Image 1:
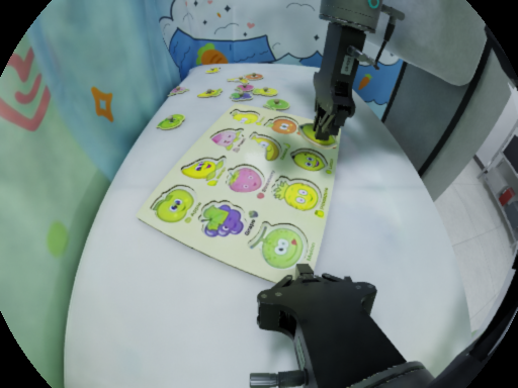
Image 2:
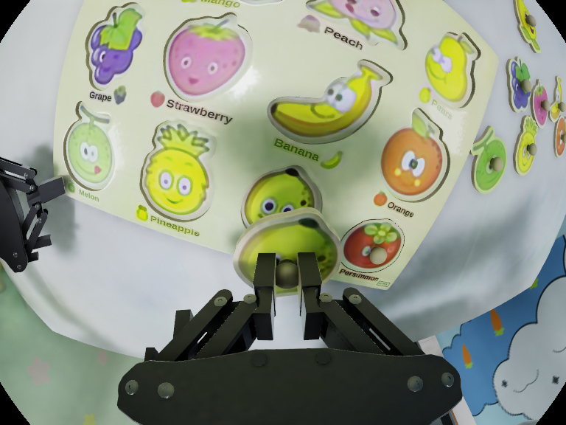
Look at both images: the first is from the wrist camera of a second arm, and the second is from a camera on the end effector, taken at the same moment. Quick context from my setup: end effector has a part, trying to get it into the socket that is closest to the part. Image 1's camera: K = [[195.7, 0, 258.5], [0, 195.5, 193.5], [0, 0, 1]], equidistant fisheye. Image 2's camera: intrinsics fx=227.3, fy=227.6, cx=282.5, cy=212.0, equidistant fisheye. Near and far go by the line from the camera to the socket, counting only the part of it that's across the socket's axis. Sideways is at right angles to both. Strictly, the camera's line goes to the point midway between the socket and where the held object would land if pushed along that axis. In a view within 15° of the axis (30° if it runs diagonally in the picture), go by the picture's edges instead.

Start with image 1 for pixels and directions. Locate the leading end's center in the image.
(317, 136)

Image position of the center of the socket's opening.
(309, 158)

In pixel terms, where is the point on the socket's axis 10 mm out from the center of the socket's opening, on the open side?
(310, 153)

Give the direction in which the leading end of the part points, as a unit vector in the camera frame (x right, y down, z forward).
[-0.17, 0.55, 0.82]

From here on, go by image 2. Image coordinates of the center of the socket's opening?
(282, 211)

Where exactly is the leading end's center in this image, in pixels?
(287, 257)

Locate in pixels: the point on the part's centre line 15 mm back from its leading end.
(288, 284)

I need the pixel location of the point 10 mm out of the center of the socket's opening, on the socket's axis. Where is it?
(283, 218)

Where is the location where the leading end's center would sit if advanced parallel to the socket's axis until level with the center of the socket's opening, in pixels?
(282, 215)

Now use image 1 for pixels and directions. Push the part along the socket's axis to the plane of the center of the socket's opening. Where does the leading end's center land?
(311, 158)

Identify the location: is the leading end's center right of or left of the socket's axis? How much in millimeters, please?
right, 3.1 mm

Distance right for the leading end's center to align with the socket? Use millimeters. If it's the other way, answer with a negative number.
-3.1

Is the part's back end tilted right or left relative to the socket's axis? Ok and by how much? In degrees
right, 10 degrees

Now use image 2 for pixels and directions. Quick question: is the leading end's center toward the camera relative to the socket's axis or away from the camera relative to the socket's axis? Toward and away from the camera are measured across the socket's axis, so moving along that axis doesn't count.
away

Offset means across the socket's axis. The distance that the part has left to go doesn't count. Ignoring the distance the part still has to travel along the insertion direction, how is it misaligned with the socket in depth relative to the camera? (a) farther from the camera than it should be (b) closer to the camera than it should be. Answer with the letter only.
a
